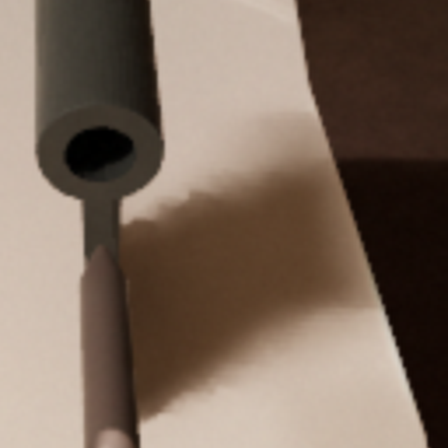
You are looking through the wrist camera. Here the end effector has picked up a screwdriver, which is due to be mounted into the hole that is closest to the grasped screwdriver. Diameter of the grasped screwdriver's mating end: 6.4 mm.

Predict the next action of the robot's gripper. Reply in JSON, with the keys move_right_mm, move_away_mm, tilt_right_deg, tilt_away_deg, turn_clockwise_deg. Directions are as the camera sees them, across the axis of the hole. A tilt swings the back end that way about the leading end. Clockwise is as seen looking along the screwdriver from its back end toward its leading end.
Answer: {"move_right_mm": 0.5, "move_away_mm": -4.1, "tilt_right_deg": 0, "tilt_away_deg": 8, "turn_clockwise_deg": 0}
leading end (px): (101, 249)
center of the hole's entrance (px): (100, 155)
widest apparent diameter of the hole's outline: 73 px
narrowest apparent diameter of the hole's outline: 55 px
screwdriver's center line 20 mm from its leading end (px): (106, 342)
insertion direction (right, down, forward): [-0.06, -0.70, 0.71]
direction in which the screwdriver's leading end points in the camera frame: [-0.06, -0.59, 0.81]
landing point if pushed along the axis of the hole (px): (97, 177)
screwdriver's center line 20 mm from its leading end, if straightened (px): (107, 359)
